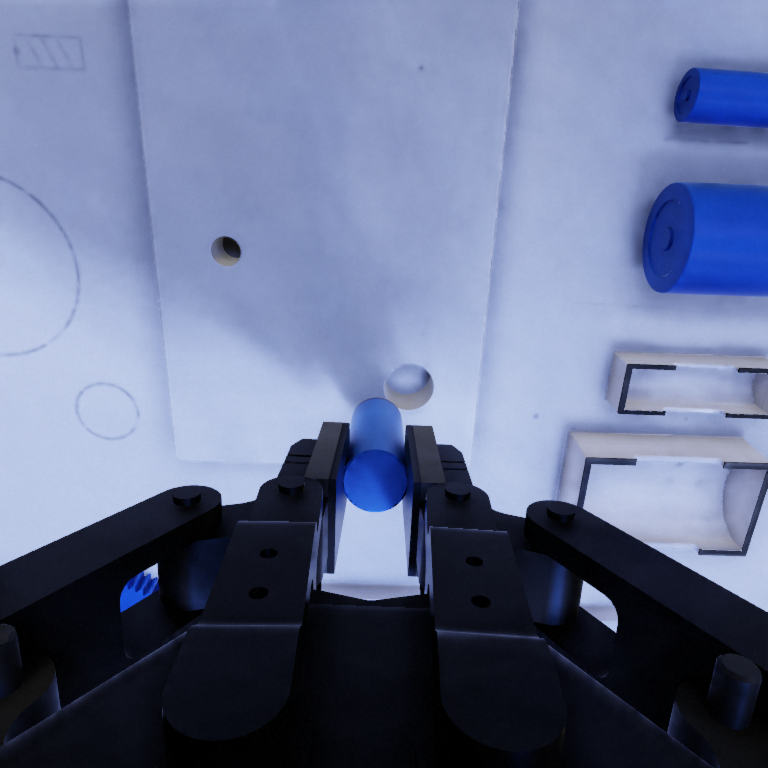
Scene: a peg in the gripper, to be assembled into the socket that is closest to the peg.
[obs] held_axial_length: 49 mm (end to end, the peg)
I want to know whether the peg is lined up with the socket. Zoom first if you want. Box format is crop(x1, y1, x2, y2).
crop(250, 290, 540, 580)
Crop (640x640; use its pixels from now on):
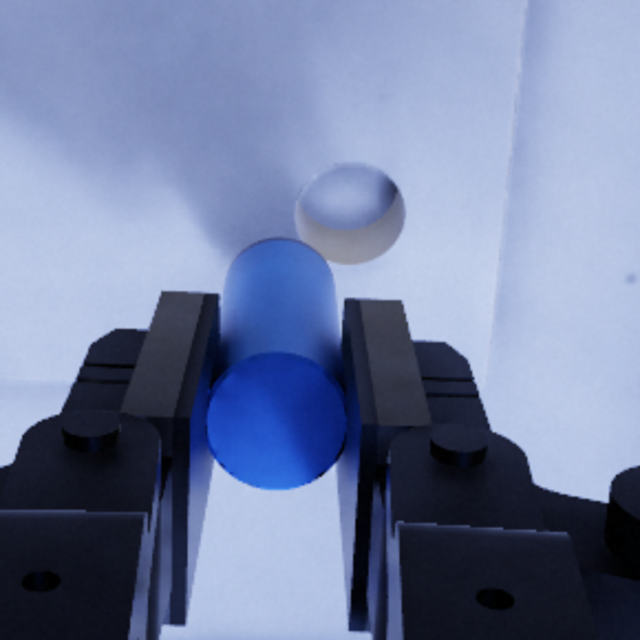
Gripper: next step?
Tilt the peg's back end 8° away from the viewer, pivoting on its leading end. Move the peg 10.9 mm to the right and 4.9 mm toward the viewer. Then slide it straight in.
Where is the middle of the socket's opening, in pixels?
[350, 214]
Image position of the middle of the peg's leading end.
[279, 290]
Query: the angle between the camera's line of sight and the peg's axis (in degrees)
17
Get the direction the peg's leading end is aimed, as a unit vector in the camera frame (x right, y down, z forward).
[0.00, -0.24, 0.97]
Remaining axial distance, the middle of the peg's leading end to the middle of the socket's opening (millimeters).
15.5 mm
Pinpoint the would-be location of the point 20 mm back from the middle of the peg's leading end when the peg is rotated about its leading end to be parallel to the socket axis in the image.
[278, 356]
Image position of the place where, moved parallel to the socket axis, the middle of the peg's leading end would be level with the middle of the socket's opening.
[280, 246]
